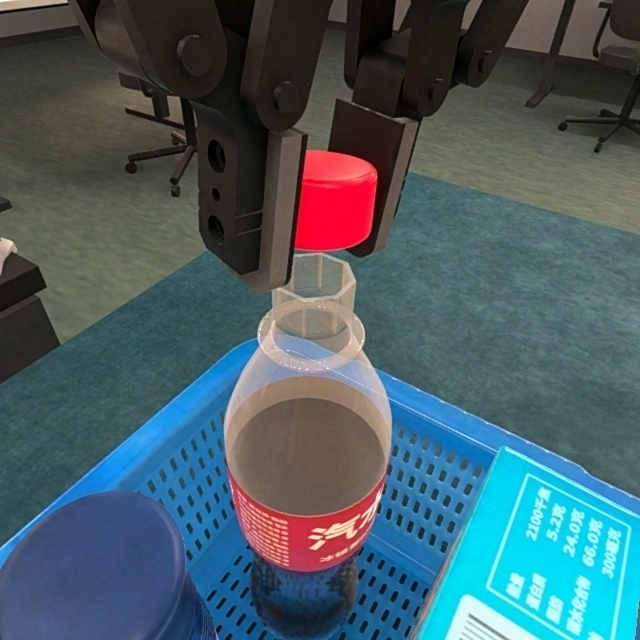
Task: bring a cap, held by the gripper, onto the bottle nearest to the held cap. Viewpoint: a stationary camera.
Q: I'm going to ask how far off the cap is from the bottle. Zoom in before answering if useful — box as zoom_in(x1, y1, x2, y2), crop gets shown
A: zoom_in(190, 100, 440, 350)
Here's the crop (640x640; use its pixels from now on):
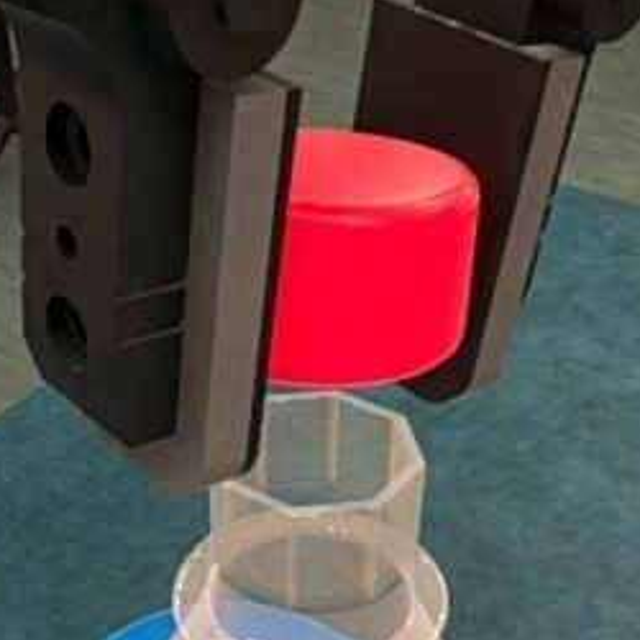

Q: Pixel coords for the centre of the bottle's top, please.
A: [315, 448]

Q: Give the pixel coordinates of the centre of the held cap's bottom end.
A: [316, 331]

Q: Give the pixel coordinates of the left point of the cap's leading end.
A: [170, 323]

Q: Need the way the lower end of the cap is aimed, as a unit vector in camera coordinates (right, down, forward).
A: [-0.05, 0.84, 0.54]

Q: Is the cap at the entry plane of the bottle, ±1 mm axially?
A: No

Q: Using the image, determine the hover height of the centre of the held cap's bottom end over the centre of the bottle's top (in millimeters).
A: 14.4 mm

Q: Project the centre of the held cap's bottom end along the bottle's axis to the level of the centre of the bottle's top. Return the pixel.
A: [312, 448]

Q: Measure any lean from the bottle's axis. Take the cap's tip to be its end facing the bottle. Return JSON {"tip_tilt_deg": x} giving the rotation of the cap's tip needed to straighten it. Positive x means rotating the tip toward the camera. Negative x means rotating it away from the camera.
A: {"tip_tilt_deg": -8}

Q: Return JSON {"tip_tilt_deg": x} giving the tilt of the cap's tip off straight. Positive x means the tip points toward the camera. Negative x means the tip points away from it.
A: {"tip_tilt_deg": 8}

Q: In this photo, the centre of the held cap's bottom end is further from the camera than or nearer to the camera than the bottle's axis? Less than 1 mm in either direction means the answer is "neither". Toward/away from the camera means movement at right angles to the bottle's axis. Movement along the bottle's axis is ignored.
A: neither
